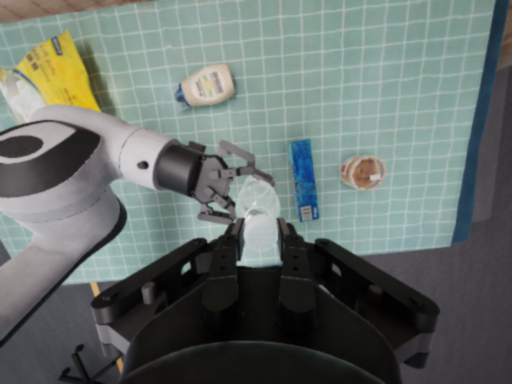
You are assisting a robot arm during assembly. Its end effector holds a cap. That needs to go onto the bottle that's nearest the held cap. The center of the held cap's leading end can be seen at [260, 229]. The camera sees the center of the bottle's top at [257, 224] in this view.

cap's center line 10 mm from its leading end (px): [260, 234]
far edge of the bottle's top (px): [258, 235]
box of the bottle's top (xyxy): [245, 212, 270, 235]
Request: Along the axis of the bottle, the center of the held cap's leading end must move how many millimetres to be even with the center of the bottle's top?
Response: Unclear at this size: about 9 to 28 mm. A closer look would help.
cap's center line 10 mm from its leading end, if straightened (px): [260, 234]
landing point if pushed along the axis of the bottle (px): [260, 222]
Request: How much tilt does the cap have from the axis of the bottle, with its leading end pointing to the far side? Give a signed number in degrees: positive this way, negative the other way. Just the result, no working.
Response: 0
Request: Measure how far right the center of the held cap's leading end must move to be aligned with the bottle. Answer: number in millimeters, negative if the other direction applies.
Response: -2.6
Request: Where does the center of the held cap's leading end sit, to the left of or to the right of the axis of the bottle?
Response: right
